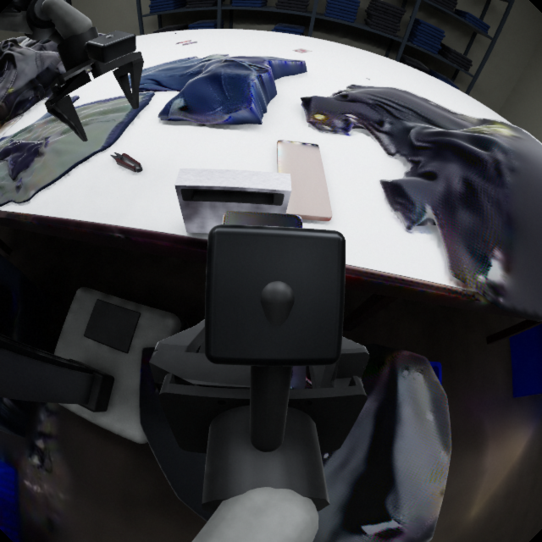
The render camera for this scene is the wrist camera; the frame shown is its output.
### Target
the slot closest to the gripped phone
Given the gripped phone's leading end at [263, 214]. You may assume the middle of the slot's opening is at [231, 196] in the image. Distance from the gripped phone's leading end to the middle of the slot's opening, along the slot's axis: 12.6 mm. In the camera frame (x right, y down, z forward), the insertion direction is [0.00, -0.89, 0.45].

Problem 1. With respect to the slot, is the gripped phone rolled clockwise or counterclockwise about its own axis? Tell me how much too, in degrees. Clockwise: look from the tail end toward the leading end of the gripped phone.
1° counterclockwise
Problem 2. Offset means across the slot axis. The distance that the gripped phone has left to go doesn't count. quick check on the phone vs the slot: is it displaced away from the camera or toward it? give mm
away from the camera, 9.3 mm
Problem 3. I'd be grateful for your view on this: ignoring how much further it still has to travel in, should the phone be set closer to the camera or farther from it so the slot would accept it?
closer
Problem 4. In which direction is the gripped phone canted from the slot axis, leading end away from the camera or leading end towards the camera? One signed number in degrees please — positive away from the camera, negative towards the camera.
-7
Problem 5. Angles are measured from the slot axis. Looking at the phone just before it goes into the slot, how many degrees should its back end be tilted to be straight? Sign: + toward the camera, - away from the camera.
+7°
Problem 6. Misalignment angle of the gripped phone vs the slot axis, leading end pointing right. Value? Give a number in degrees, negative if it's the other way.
0
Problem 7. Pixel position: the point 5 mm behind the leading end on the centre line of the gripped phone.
[262, 218]
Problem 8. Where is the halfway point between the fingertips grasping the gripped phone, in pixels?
[259, 323]
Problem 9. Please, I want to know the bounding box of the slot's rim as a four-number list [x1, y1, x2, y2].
[189, 189, 274, 204]
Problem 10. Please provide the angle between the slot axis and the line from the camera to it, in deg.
47
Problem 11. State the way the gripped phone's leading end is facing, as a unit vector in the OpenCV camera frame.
[0.02, -0.94, 0.34]
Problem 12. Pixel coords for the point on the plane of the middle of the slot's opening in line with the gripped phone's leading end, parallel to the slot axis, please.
[263, 204]
